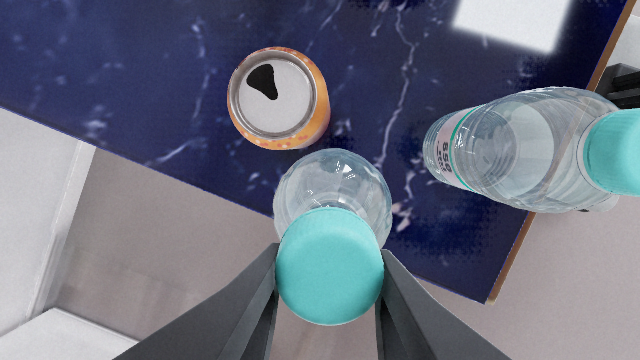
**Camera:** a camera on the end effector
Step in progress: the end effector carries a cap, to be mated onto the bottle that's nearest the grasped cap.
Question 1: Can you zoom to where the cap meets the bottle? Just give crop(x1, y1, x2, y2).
crop(220, 110, 410, 300)
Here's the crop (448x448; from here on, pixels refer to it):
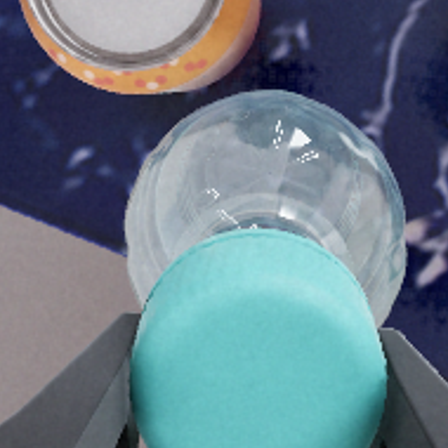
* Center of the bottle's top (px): (260, 288)
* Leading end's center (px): (256, 340)
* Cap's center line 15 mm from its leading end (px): (257, 392)
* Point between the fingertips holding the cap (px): (256, 355)
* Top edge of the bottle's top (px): (261, 193)
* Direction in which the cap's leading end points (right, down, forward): [0.02, -0.20, 0.98]
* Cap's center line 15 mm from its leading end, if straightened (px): (253, 378)
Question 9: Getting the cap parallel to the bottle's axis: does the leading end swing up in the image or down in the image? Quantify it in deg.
Down, 6.5°
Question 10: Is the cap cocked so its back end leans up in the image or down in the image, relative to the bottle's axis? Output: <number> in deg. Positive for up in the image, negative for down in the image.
-6.5
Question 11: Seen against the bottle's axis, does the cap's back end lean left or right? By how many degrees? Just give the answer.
Right, 1.8°
